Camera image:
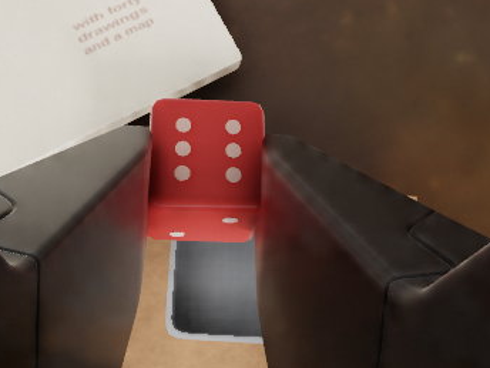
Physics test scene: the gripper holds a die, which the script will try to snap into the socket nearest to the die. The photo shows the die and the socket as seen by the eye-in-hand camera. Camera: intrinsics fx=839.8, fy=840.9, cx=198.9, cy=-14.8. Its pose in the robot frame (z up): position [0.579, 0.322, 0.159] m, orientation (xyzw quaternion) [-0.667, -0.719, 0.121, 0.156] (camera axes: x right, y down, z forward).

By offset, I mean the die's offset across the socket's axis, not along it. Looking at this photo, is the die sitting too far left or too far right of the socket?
It's sitting too far left.

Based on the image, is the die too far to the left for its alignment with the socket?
Yes

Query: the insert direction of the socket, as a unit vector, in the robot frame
[0.00, 0.00, -1.00]

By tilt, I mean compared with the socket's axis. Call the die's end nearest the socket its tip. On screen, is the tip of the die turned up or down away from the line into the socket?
down

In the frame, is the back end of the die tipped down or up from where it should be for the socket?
up

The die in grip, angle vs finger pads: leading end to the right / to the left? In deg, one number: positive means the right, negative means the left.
-2

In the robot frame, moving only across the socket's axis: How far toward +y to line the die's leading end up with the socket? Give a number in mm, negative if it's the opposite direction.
6.5

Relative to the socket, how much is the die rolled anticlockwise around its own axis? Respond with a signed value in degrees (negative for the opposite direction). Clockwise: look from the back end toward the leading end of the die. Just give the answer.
2

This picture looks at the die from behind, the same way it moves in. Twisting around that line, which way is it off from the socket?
Counterclockwise.

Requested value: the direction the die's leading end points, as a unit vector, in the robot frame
[0.19, 0.00, -0.98]

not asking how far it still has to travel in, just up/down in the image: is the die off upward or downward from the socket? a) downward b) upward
b

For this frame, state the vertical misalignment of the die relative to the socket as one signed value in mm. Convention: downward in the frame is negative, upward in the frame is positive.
+9.4 mm

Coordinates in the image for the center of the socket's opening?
(227, 277)

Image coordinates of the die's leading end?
(199, 190)

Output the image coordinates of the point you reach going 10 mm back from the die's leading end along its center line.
(205, 162)

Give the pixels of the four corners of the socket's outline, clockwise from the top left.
(178, 218), (281, 226), (278, 339), (170, 331)

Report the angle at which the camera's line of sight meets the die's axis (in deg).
20 deg

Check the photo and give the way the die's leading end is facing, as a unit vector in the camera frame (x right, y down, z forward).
[-0.07, 0.55, 0.83]

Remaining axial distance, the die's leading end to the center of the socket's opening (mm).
Can't tell exactly when looking along the axis: roughly 22 to 37 mm. A side view would help.

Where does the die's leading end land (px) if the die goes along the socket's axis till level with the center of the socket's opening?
(189, 215)

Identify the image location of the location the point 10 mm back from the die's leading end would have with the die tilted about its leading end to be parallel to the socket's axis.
(204, 177)
